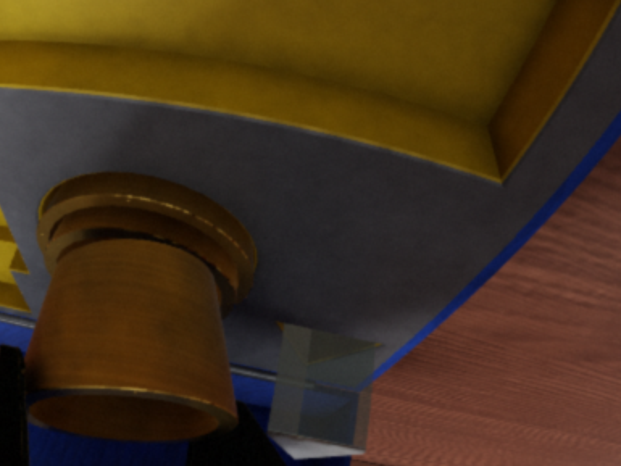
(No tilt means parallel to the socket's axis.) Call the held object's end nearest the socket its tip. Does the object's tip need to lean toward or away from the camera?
It needs to lean toward the camera.
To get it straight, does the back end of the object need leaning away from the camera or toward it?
Away from the camera
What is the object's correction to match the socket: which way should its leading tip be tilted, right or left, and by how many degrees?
Right, 10.2 degrees
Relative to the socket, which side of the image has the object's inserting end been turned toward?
Left
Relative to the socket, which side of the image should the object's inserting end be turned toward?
Right
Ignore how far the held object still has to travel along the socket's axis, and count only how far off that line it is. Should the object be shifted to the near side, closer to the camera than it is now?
No
